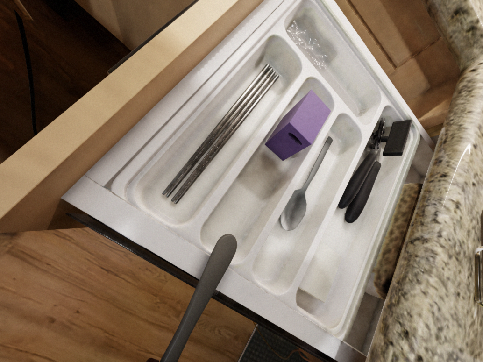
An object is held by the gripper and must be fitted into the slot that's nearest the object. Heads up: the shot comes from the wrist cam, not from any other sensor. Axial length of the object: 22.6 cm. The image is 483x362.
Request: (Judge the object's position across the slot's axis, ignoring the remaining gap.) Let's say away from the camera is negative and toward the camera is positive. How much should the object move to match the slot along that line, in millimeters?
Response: -3.7 mm

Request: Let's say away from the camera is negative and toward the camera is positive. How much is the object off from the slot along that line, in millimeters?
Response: +3.7 mm

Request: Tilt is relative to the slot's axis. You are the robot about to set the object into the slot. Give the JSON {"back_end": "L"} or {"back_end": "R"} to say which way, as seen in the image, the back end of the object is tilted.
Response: {"back_end": "R"}

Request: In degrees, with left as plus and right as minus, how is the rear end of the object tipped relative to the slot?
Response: -5°

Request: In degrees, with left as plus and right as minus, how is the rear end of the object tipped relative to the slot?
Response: -5°

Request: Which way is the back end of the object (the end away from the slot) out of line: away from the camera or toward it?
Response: Toward it

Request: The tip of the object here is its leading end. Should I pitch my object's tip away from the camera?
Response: No.
